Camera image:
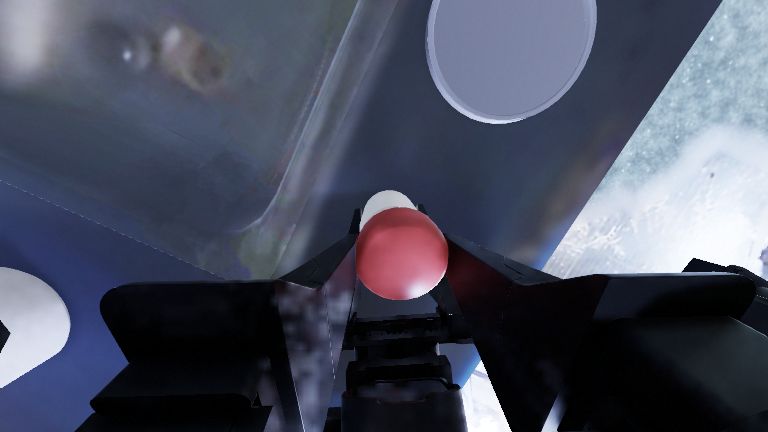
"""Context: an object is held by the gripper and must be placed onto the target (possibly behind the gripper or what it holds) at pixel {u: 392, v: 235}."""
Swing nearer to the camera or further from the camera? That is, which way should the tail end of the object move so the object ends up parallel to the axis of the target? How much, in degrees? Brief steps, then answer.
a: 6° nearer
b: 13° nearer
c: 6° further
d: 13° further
If it were straight, the object would be seen about 20° from end-on
It's seen about 26° from end-on
Its tail end leans 26 - 20 = 6° further from the camera, so its leading end points nearer to the camera
=> a
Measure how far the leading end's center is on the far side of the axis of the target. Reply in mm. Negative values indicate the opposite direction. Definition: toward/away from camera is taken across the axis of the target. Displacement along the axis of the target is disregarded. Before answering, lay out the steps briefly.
Leading end at (399,248), target at (392,235)
Gap along the axis ≈ 16.8 mm
Pushed straight on, it lands at (396,238)
Its miss has a component of 3.1 px further from the camera
Scale that way ≈ 1.71 px/mm
Offset = 3.1 / 1.71 = 1.8 mm
=> 1.8
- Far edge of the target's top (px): (398,264)
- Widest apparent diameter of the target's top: 61 px
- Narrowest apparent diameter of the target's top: 57 px
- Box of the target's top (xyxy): [362, 206, 422, 264]
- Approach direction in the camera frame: [-0.01, -0.20, 0.98]
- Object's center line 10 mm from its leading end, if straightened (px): (400,255)
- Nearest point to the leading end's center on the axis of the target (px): (394,245)
